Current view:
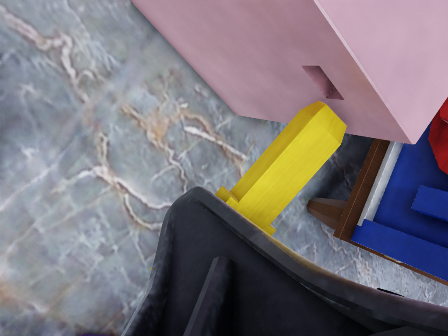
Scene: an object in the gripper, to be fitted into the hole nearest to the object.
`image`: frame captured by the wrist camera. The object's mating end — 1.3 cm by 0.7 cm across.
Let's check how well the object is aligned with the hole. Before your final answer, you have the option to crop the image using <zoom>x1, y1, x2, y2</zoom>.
<zoom>150, 30, 420, 300</zoom>
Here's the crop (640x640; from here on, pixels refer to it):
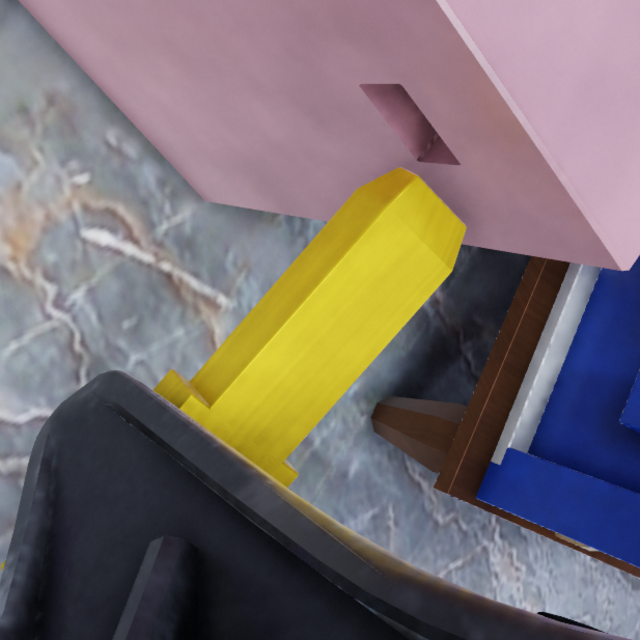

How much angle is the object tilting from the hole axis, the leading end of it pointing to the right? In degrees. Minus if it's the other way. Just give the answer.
5

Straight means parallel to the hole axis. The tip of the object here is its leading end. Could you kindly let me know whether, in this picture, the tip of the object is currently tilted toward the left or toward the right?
The tip is tilted toward the right.

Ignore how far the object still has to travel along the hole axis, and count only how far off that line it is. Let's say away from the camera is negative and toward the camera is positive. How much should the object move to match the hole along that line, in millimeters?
-2.9 mm

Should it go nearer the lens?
No

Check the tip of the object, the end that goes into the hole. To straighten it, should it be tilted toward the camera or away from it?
Away from it

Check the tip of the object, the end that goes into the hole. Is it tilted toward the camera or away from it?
Toward the camera

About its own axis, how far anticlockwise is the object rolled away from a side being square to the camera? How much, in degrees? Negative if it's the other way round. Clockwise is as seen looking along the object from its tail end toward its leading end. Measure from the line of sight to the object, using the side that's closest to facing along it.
-36
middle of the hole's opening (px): [409, 124]
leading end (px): [434, 196]
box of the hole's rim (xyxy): [357, 83, 461, 165]
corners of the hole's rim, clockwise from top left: [357, 83], [400, 83], [461, 165], [417, 161]
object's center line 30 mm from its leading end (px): [260, 394]
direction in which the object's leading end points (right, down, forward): [0.65, -0.75, -0.08]
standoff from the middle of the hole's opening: 6.8 mm
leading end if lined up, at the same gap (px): [377, 167]
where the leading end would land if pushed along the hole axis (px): [467, 151]
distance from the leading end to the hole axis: 7.8 mm
